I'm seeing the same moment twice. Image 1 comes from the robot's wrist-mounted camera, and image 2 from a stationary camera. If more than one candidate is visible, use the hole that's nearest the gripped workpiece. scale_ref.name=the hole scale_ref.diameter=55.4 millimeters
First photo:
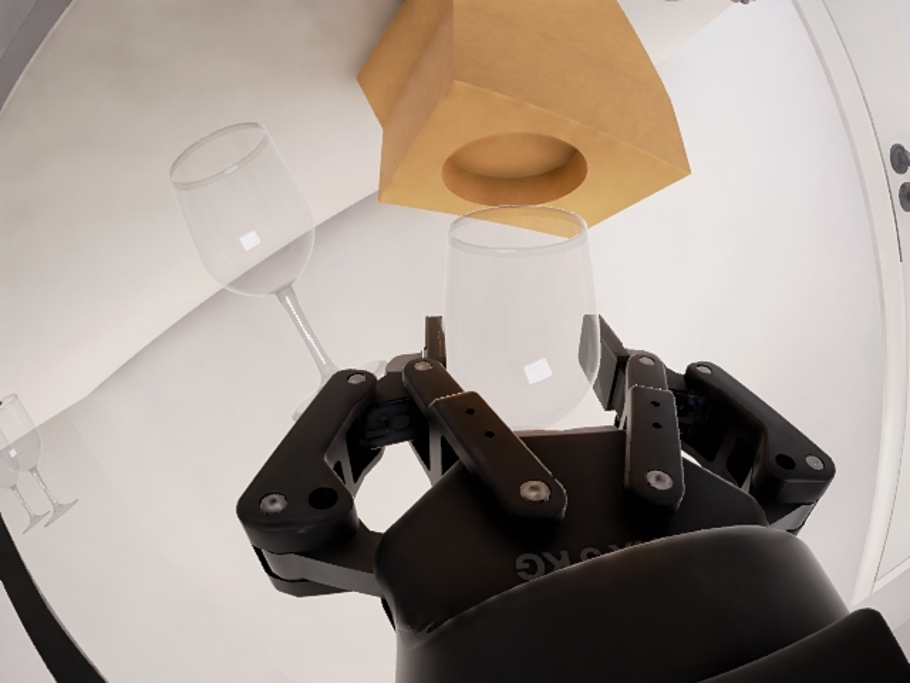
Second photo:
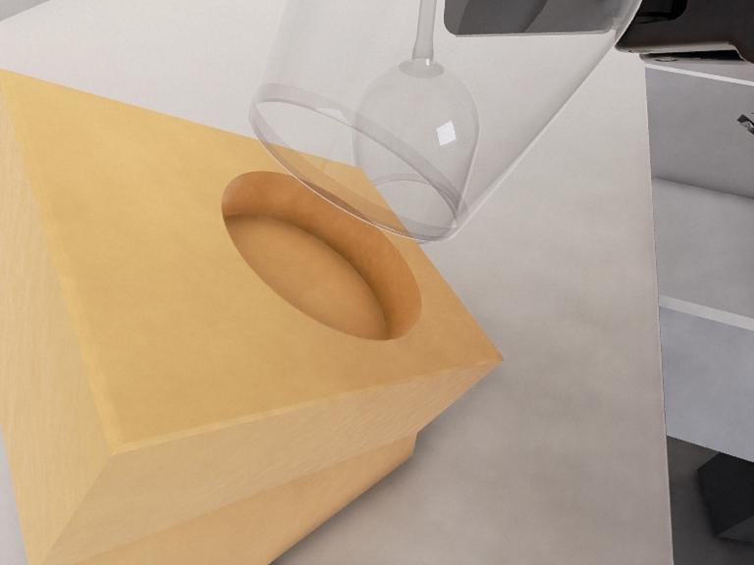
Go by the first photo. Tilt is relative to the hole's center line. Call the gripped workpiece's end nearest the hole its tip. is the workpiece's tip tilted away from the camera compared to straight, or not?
no
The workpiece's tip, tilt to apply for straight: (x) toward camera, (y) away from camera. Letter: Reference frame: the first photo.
y
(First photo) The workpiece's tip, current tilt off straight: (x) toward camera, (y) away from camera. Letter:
x
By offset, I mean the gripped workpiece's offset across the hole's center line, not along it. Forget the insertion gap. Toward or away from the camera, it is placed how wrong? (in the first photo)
Too far away from the camera
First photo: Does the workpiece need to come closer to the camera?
Yes.
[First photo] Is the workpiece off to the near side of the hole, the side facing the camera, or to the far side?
far
